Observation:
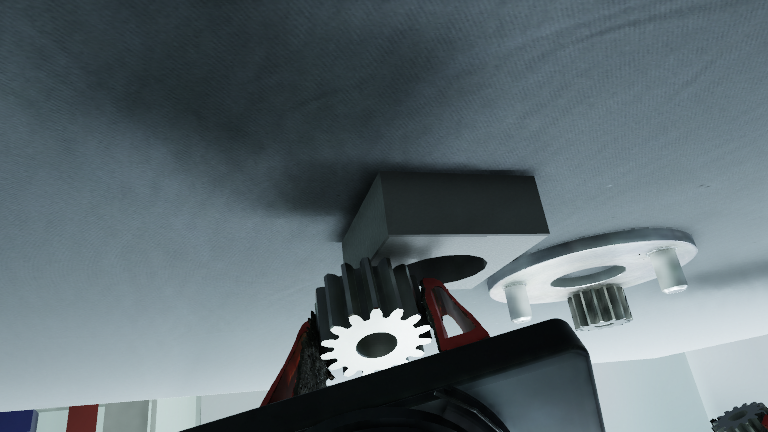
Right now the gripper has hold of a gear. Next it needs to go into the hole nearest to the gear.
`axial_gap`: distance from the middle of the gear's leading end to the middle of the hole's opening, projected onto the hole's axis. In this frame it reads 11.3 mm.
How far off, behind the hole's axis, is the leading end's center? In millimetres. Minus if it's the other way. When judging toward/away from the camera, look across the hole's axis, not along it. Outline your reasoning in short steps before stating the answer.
Leading end at x=366, y=293, hole at x=439, y=271
Gap along the axis ≈ 11.3 mm
Pushed straight in, it lands at x=363, y=267
Its miss has a component of 14.8 px toward the viewer
Scale that way ≈ 0.69 px/mm
Offset = 14.8 / 0.69 = 21.4 mm
So: -21.4
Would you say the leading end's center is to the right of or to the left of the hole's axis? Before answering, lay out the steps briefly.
Leading end at x=366, y=293, hole at x=439, y=271
Gap along the axis ≈ 11.3 mm
Pushed straight in, it lands at x=363, y=267
Its miss has a component of 74.0 px to the left
Scale that way ≈ 2.3 px/mm
Offset = 74.0 / 2.3 = 32.2 mm
So: Left
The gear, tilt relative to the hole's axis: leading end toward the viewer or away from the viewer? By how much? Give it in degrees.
25° away
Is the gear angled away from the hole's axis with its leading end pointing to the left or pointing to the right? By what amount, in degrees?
6° left
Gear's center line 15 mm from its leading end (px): x=372, y=323
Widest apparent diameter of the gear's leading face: 104 px
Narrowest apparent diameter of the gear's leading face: 68 px
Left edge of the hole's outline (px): x=391, y=278
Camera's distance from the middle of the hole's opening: 22.8 cm
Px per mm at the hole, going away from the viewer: 0.6
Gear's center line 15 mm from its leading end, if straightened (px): x=370, y=330
